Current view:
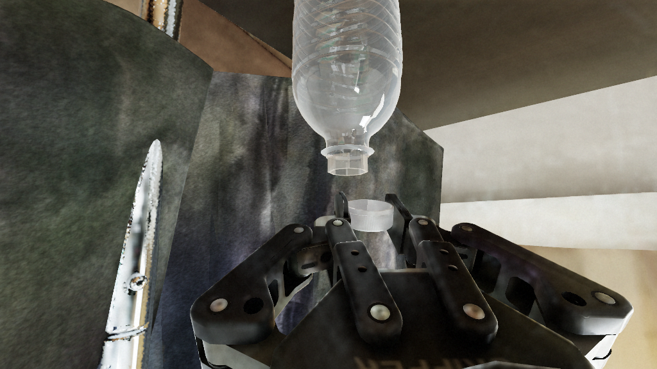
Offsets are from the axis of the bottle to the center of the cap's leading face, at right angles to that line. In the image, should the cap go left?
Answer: Yes
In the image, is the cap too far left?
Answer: No
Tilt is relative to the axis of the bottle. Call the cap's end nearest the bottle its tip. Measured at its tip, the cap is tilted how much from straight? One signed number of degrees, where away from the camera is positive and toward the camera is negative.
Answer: -18°
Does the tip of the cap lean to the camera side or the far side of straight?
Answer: It leans to the camera side, by 18°.
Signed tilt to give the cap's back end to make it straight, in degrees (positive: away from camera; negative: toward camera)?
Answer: -18°
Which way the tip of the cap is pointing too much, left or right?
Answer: It points too much to the right.
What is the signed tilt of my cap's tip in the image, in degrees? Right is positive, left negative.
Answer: 3°
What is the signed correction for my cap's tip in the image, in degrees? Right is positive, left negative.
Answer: -3°
